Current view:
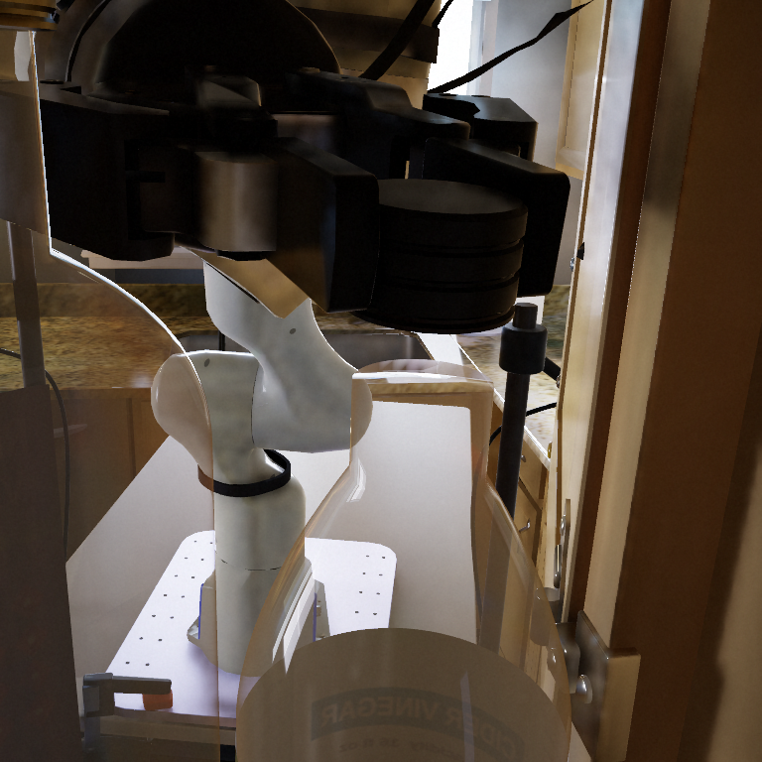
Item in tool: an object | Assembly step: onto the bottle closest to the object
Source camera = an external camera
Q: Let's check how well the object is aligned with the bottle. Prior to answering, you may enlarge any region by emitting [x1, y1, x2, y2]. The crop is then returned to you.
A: [300, 230, 630, 560]
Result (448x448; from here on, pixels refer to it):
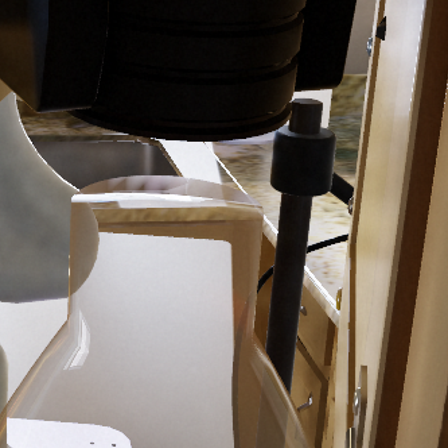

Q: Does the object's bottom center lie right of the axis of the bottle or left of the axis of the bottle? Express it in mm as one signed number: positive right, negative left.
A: -0.2

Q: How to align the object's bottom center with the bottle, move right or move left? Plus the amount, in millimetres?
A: right, 0.2 mm

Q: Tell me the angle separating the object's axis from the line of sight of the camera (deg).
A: 72°

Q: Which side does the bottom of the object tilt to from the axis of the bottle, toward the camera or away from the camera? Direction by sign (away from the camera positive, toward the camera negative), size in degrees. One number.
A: 3

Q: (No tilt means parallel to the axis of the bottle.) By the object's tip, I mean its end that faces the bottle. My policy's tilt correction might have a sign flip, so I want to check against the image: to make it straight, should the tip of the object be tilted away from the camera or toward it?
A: The tip should be tilted toward the camera.

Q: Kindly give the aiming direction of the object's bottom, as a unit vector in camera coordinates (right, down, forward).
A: [-0.07, 0.92, 0.39]

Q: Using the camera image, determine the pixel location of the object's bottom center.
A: [172, 102]

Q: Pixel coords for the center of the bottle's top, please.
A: [167, 205]

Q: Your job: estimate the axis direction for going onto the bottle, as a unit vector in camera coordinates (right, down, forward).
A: [-0.04, 0.94, 0.33]

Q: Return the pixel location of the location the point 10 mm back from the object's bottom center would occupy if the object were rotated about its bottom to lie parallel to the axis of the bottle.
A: [177, 23]

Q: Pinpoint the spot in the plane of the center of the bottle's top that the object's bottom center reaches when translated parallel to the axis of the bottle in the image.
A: [166, 205]

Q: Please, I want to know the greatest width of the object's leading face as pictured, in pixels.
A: 237 px

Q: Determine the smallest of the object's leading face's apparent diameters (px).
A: 72 px

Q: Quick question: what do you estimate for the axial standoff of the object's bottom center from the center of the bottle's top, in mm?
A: 13.8 mm
